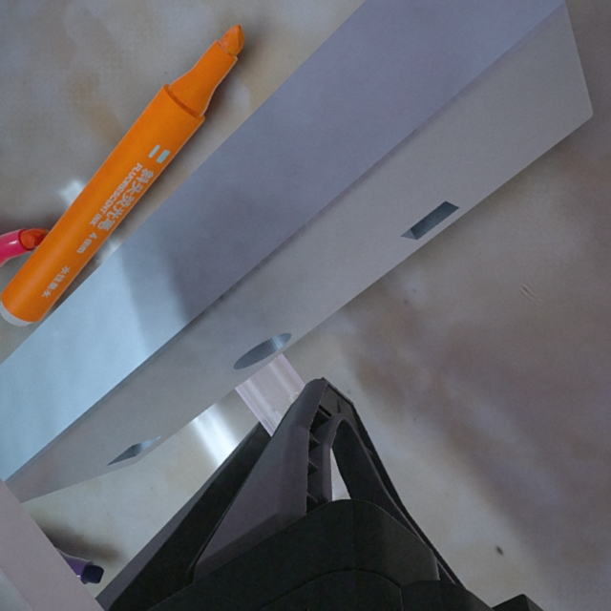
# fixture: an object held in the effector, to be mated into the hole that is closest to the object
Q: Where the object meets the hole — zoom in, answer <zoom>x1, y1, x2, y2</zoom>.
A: <zoom>150, 280, 410, 540</zoom>
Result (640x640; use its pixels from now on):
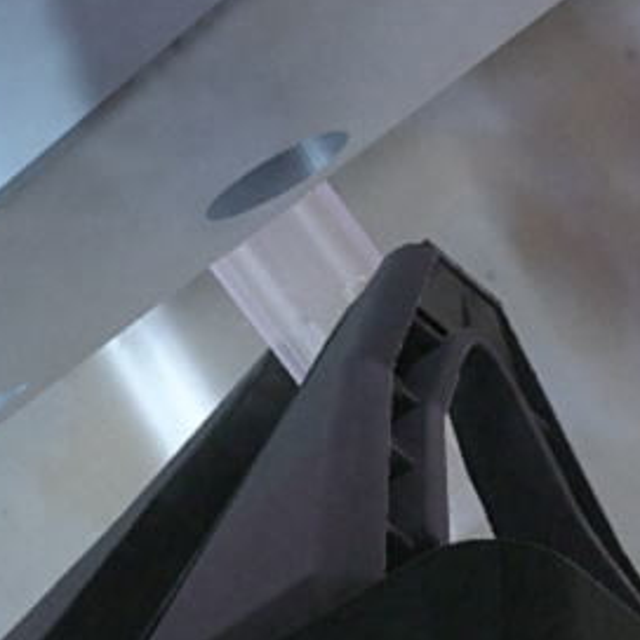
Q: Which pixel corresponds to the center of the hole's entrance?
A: [278, 176]
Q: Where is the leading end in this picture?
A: [267, 223]
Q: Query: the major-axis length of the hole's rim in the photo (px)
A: 166 px
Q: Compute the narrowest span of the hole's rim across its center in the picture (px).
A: 37 px
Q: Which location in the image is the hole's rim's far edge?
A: [286, 191]
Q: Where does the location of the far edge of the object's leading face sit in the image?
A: [267, 223]
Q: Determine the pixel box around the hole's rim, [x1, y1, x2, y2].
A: [205, 130, 349, 220]
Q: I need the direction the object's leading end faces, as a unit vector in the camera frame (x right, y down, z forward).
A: [-0.60, -0.80, 0.03]
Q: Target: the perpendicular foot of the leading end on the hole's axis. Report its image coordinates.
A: [290, 195]
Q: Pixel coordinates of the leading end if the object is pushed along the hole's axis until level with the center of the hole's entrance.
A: [256, 204]
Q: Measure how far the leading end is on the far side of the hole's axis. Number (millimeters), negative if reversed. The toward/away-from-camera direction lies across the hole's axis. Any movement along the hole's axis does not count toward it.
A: 6.3
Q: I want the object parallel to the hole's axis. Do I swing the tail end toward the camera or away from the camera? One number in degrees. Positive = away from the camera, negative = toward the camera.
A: -12
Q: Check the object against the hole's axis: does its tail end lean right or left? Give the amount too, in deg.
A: right, 6°
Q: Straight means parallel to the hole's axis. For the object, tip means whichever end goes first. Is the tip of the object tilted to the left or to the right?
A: The tip is tilted to the left.
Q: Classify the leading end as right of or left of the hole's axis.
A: left
